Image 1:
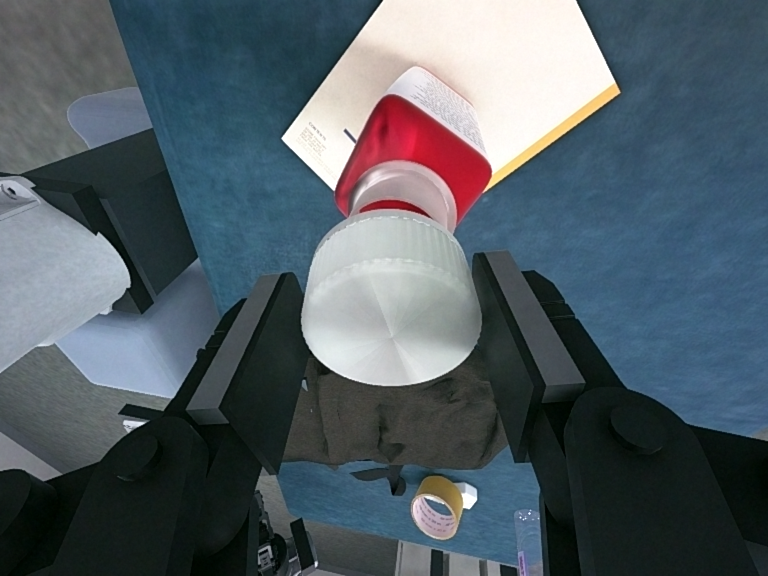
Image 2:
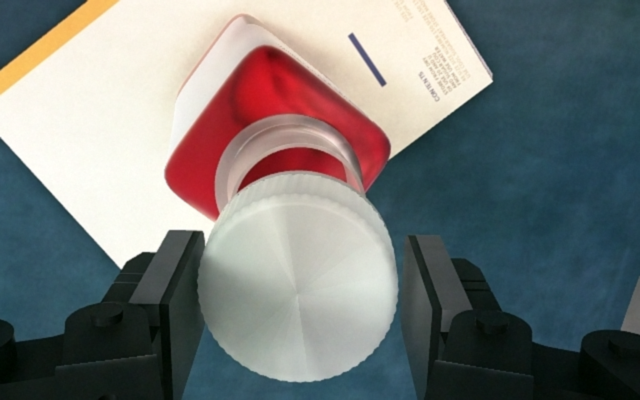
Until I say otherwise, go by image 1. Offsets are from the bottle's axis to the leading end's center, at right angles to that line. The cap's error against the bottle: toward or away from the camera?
Toward

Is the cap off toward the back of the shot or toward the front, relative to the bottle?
Toward the front

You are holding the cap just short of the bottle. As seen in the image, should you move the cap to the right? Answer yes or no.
No

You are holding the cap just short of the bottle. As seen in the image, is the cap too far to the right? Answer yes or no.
Yes

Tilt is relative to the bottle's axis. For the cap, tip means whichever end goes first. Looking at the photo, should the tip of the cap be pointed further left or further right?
It should be pointed further right.

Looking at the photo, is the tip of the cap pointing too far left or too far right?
It's pointing too far left.

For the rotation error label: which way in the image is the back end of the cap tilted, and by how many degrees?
Right, 10°
